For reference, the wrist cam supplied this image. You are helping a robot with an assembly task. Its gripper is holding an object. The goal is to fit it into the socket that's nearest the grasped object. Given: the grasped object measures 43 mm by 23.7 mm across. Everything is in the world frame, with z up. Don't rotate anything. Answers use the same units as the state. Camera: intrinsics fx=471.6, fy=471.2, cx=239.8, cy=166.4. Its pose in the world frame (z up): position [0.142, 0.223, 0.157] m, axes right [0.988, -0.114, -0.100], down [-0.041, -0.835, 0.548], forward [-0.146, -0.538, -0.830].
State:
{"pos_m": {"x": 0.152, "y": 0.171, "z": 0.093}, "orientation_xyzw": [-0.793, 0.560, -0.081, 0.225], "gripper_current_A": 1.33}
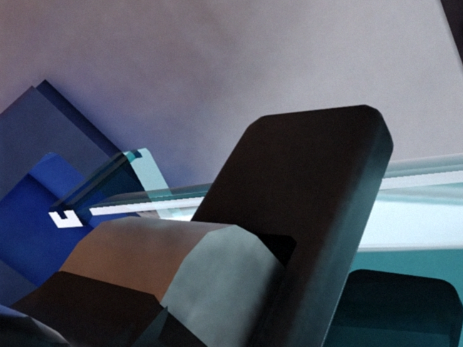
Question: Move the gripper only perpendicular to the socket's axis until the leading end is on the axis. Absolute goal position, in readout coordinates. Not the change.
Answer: {"x": 0.149, "y": 0.174, "z": 0.095}
